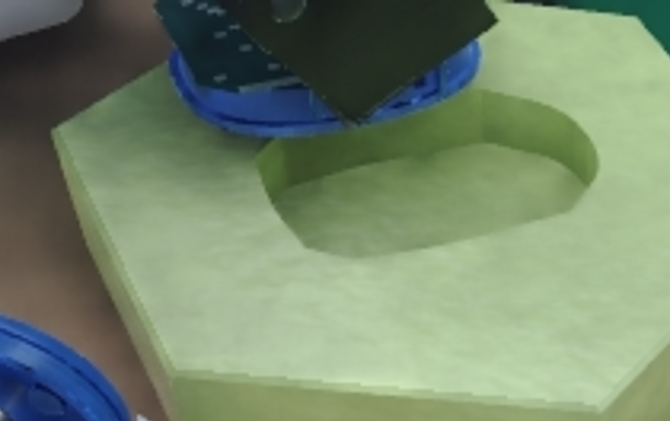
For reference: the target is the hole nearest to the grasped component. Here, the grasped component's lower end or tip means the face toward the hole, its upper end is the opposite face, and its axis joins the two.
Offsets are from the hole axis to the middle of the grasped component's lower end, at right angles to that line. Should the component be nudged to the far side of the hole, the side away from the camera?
No

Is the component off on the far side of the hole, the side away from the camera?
Yes

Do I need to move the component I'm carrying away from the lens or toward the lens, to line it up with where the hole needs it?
I need to move it toward the lens.

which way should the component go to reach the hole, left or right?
right

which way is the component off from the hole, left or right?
left
